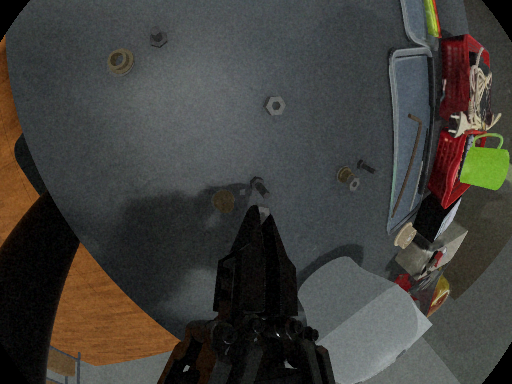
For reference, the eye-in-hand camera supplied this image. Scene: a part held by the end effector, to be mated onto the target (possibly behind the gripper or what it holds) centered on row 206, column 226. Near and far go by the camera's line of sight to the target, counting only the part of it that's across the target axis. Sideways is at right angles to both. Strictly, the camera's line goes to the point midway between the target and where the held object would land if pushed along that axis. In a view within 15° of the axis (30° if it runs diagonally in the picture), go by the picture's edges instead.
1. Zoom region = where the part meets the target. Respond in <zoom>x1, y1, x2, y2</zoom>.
<zoom>210, 150, 310, 250</zoom>
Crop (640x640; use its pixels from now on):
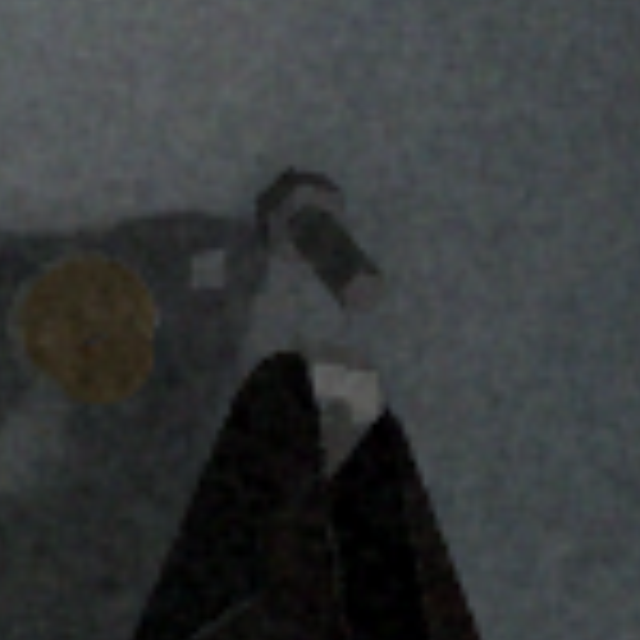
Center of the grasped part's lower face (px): (306, 394)
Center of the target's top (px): (105, 363)
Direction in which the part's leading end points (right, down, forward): [-0.31, -0.41, 0.86]
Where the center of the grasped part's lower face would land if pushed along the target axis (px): (263, 328)
